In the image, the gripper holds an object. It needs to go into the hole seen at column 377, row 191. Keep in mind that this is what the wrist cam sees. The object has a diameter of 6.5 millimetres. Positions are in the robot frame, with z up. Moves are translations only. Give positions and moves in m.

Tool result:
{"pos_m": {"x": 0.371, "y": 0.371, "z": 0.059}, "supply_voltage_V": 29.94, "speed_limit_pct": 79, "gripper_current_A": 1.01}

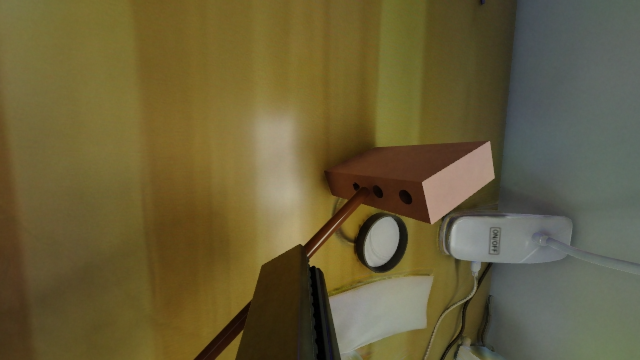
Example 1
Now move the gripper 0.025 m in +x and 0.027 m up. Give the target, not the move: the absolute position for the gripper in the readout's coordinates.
{"x": 0.396, "y": 0.371, "z": 0.086}
